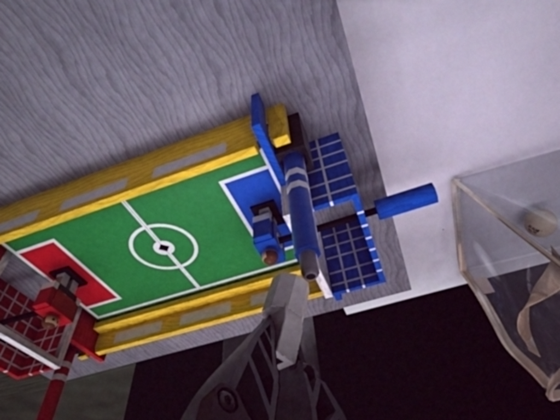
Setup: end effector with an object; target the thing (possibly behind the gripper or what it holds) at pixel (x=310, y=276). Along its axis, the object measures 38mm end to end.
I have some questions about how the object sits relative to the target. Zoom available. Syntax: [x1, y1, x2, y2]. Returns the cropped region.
[260, 220, 370, 330]
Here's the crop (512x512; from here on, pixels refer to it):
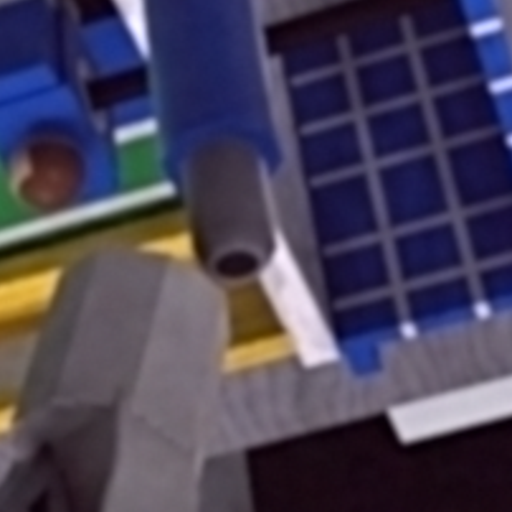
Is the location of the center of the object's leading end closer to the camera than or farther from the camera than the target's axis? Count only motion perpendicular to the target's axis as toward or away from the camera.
Closer
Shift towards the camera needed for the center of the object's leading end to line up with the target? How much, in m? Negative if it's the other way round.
-0.0030
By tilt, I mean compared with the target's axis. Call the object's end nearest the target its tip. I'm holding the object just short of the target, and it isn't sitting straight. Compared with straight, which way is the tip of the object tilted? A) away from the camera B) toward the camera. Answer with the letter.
A
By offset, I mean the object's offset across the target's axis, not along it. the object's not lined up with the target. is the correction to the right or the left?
to the right
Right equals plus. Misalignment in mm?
-9.3 mm
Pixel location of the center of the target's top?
[237, 264]
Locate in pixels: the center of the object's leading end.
[144, 303]
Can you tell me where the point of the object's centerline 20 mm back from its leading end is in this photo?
[95, 483]
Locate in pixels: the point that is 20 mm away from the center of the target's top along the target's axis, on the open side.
[263, 443]
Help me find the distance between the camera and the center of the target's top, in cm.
18.2 cm
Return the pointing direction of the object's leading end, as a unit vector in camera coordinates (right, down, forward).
[0.23, -0.63, 0.74]
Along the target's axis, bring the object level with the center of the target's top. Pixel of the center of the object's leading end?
[140, 256]
